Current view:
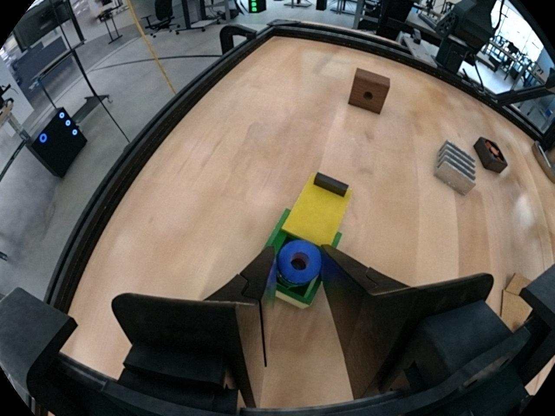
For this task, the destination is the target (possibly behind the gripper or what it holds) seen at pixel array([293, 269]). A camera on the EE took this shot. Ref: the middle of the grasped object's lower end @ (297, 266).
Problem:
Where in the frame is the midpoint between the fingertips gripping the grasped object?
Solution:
(297, 253)
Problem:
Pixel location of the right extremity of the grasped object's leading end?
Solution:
(317, 265)
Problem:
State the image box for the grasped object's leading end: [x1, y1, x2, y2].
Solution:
[278, 247, 317, 285]
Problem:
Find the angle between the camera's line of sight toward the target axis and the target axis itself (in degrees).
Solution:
13°
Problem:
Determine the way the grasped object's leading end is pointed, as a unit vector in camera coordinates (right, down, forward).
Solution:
[0.02, 0.42, 0.91]
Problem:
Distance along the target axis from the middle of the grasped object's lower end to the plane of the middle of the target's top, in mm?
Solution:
Can't tell exactly from nearly end-on: about 7 to 21 mm. A side view would help.
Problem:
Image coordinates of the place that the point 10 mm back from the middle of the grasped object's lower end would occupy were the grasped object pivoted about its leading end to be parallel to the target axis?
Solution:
(299, 261)
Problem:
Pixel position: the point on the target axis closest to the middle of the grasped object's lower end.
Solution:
(295, 262)
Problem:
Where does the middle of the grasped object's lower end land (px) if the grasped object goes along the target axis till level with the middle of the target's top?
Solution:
(295, 273)
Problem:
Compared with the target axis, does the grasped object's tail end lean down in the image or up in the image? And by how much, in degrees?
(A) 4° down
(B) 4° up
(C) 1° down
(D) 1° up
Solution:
A
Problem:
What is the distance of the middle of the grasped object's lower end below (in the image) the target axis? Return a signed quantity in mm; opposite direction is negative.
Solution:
2
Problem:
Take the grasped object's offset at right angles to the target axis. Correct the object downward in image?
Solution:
No
